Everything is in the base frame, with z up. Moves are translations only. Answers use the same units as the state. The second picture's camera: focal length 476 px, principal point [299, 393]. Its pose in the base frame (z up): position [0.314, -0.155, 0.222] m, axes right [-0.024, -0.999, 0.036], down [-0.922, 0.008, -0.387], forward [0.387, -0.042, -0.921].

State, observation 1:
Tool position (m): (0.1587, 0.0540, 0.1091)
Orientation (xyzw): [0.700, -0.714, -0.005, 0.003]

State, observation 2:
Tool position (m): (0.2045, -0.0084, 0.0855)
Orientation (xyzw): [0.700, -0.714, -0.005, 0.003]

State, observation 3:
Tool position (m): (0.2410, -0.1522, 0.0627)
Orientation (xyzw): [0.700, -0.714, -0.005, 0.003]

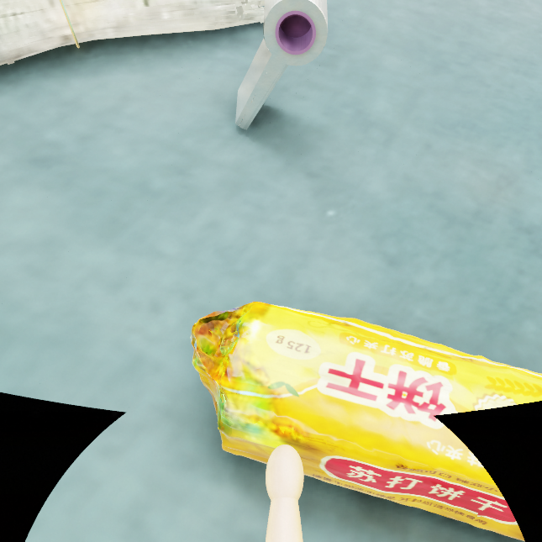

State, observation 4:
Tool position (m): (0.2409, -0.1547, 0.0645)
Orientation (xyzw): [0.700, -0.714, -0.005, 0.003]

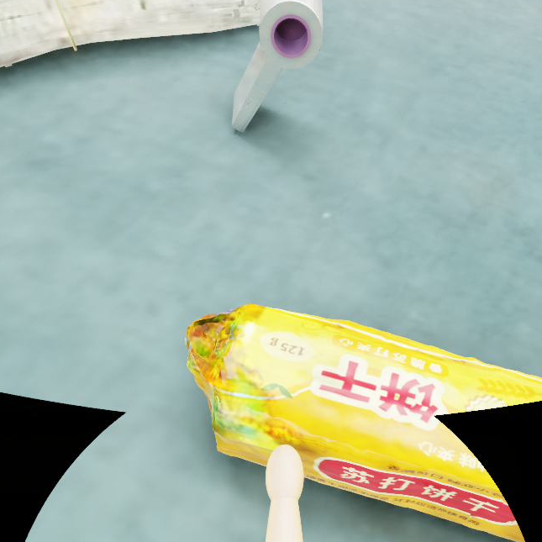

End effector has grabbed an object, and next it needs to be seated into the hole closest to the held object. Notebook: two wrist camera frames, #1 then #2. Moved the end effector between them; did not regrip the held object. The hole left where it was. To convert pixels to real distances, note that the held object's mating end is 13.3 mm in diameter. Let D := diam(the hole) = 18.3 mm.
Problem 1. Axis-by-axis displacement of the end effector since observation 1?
(0.0822, -0.2087, -0.0446)

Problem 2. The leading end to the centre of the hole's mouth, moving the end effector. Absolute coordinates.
(0.4692, -0.1606, 0.0669)
